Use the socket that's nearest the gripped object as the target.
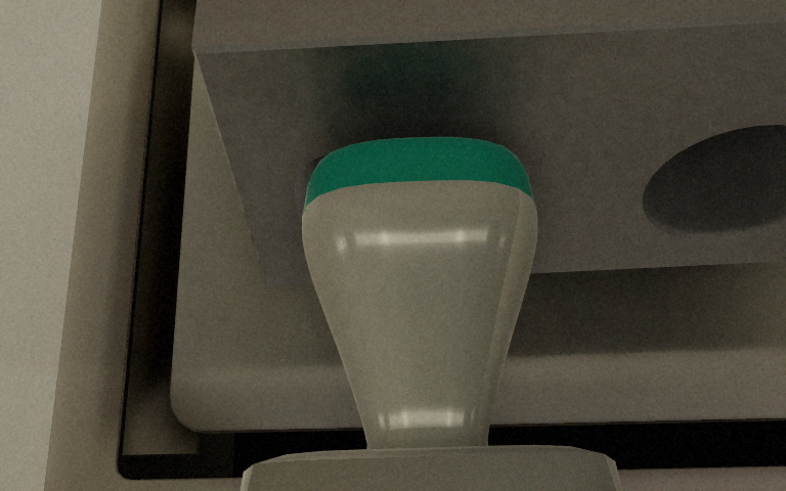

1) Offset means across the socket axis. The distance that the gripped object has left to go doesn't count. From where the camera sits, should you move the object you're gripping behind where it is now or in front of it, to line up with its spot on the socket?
Behind

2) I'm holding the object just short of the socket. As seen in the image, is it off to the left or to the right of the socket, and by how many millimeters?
To the right, 1.8 mm

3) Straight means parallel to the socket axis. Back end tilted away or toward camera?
away

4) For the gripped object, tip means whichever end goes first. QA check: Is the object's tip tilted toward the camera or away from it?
The tip is tilted 3° toward the camera.

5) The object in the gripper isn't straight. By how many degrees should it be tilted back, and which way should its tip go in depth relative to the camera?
3°, tip away from the camera
